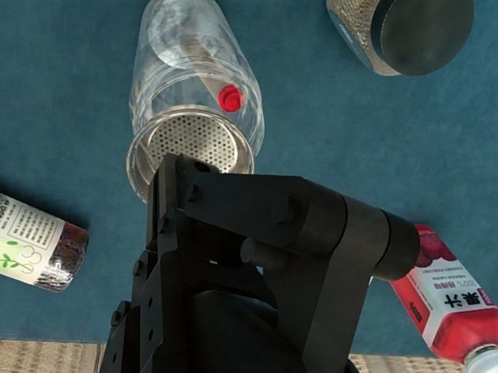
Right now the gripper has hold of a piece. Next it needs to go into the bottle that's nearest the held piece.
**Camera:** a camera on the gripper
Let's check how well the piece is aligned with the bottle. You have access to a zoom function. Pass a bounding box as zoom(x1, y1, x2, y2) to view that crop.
zoom(60, 0, 340, 280)
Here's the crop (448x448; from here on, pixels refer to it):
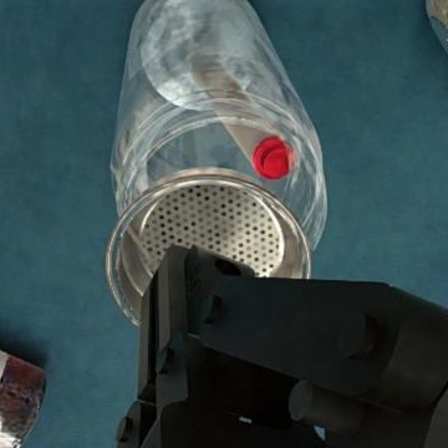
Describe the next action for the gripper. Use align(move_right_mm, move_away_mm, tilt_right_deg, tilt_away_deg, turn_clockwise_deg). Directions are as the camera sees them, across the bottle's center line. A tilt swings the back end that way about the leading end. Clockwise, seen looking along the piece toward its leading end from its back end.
align(5.2, -0.5, 3, 2, 0)
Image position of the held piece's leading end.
(210, 246)
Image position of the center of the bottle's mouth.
(225, 215)
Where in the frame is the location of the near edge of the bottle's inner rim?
(213, 124)
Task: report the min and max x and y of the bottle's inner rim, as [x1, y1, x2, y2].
[129, 123, 318, 293]
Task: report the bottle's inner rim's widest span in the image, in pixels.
189
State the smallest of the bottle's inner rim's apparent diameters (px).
169
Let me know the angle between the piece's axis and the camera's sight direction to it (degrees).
27.2
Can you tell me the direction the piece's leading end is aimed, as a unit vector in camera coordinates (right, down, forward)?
[-0.10, -0.52, 0.85]
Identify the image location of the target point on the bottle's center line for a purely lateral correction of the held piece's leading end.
(230, 241)
